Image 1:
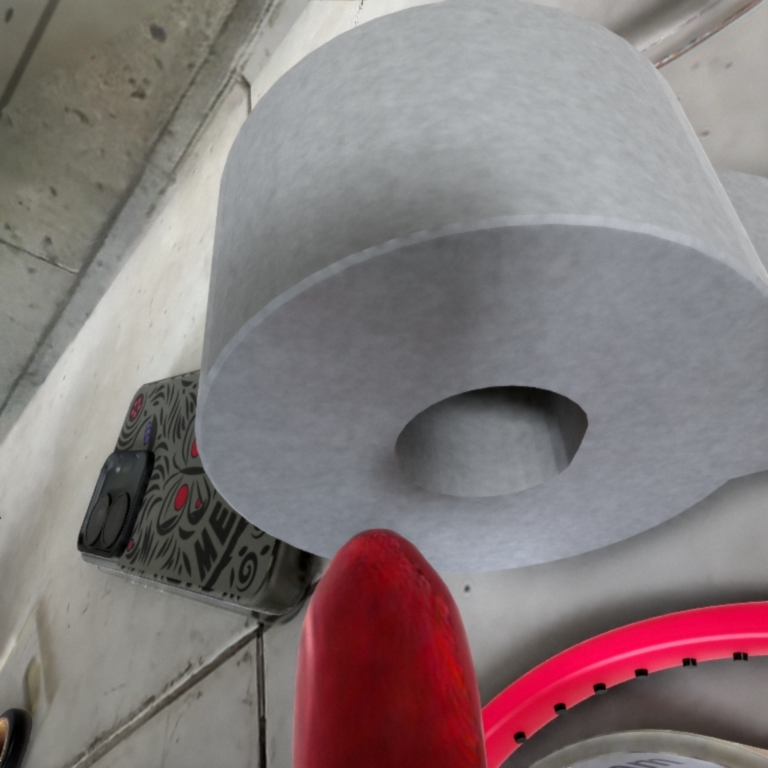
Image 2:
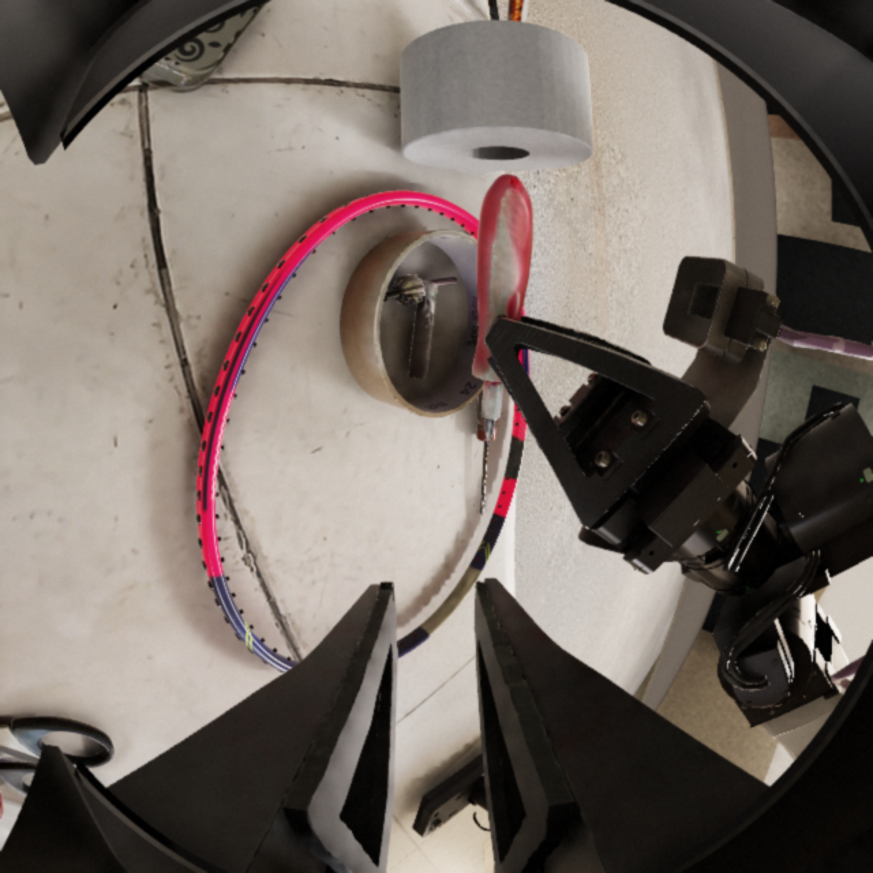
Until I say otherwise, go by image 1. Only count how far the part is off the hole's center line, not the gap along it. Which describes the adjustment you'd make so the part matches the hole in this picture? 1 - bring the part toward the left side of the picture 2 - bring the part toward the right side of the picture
2

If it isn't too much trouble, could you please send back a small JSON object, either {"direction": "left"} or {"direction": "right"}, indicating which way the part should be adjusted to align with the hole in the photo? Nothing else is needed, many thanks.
{"direction": "right"}

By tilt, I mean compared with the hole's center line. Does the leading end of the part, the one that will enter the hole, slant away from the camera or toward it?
toward

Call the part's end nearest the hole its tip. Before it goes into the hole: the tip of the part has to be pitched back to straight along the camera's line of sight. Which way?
Away from the lens

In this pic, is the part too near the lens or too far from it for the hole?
Too near

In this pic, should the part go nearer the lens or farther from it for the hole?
Farther
